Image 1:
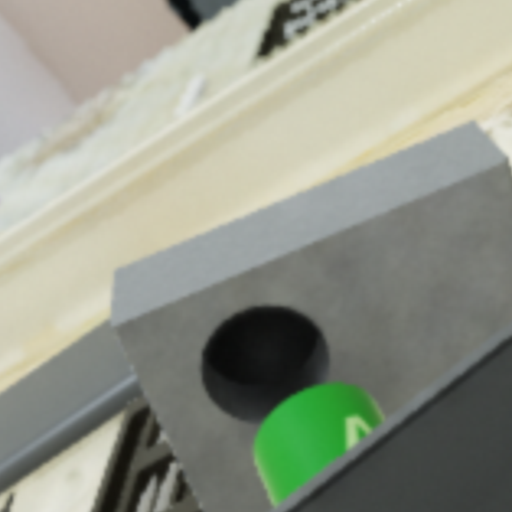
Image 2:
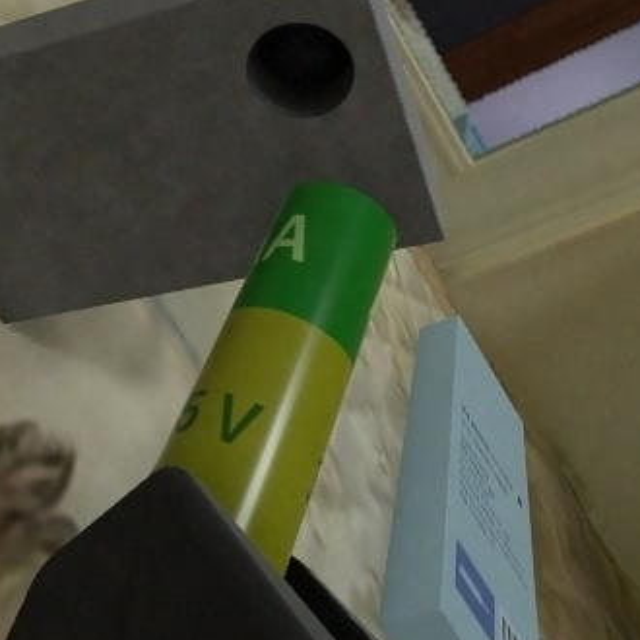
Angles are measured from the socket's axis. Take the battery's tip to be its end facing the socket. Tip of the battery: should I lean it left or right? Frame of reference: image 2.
Left.
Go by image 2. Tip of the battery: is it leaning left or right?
Right.
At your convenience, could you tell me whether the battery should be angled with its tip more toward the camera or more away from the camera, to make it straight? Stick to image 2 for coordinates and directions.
Away
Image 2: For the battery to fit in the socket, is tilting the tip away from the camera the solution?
Yes
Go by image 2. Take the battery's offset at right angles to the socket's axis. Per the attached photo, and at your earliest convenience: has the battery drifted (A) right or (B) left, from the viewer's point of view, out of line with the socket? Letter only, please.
A
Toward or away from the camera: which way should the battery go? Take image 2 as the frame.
Toward the camera
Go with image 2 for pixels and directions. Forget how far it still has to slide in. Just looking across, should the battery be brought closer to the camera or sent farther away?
closer
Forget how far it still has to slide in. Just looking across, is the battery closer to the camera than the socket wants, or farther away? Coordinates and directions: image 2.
farther away
